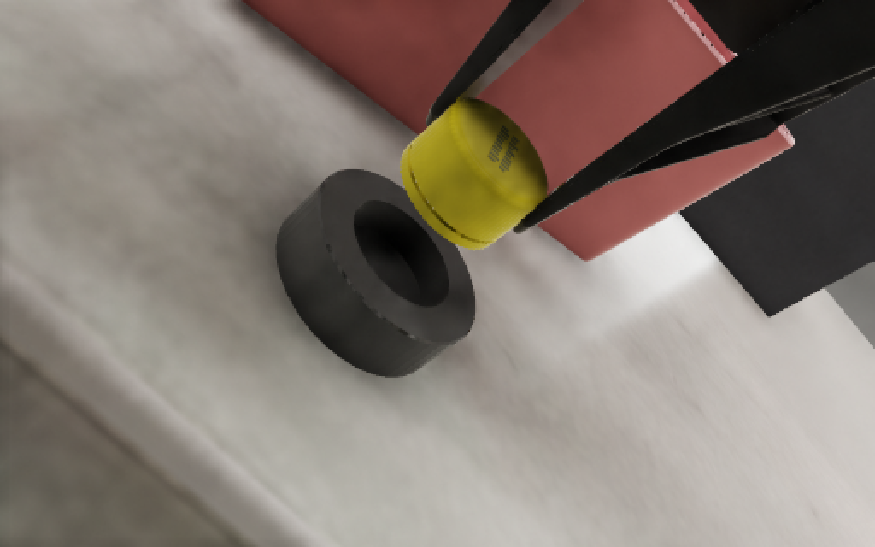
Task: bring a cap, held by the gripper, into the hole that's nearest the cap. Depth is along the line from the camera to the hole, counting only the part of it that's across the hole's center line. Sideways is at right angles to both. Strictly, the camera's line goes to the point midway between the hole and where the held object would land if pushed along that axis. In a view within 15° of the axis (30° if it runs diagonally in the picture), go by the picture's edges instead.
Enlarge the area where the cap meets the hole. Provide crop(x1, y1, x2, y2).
crop(200, 60, 530, 390)
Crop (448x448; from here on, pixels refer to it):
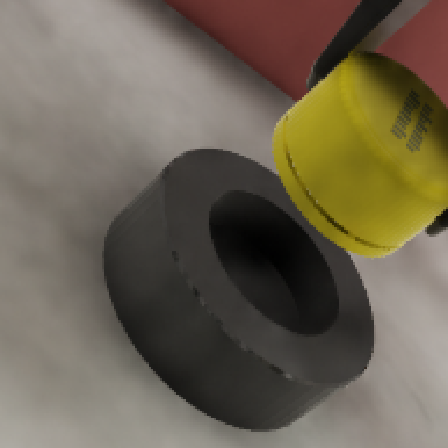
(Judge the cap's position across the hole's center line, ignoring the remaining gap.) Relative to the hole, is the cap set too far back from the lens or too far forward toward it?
Too far forward toward the lens, 6.0 mm.
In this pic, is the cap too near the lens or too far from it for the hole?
Too near
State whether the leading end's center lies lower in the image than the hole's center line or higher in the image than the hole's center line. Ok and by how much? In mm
Higher, 3.7 mm
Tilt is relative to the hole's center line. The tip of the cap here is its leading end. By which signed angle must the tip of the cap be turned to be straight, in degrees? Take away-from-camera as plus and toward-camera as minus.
-6.8°
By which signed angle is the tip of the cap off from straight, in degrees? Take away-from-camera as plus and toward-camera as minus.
+6.8°
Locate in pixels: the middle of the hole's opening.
(276, 261)
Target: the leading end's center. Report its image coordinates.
(340, 183)
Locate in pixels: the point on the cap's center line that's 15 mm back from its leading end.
(396, 136)
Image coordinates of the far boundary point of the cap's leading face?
(373, 156)
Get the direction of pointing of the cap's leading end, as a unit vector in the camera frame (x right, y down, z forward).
[-0.64, 0.48, 0.60]
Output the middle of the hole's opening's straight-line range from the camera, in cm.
19.5 cm
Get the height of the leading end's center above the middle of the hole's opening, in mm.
24.5 mm
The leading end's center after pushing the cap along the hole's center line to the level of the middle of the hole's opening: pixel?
(252, 256)
